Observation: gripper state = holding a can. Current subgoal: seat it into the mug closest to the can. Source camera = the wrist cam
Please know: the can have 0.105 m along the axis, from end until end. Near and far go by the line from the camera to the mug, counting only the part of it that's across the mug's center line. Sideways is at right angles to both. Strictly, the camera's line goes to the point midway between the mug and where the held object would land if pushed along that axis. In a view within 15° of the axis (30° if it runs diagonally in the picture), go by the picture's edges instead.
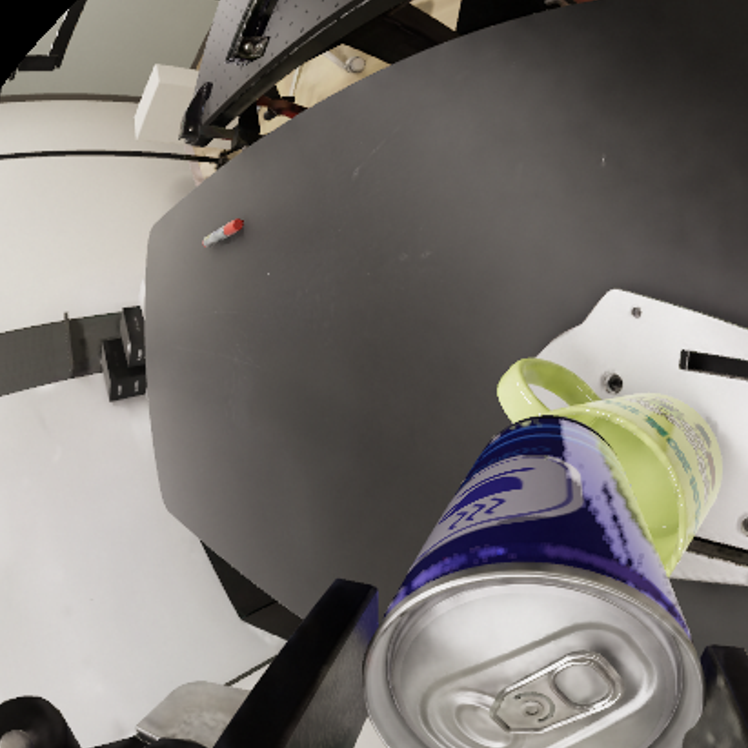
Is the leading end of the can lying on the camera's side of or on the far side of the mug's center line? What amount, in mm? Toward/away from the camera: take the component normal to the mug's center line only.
camera's side, 10.2 mm
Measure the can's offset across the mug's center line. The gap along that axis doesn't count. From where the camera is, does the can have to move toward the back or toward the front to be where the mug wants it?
back
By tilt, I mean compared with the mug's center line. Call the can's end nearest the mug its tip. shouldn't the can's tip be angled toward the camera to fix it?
yes
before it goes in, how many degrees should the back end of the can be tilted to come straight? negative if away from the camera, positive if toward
-21°
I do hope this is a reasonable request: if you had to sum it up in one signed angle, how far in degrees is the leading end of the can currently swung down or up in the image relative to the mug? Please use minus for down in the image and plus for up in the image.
+18°
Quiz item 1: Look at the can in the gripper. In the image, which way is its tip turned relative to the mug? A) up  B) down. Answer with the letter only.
A
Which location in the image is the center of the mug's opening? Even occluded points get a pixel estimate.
[581, 513]
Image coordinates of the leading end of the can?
[548, 489]
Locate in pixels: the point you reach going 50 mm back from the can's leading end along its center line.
[543, 556]
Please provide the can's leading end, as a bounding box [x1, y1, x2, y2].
[473, 414, 624, 557]
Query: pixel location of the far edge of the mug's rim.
[514, 551]
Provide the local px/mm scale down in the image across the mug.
2.5
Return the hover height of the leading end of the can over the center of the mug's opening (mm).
27.5 mm
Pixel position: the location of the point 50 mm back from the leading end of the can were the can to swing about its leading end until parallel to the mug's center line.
[454, 538]
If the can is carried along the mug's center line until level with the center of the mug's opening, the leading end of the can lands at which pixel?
[582, 472]
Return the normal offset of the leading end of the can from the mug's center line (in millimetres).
17.3 mm
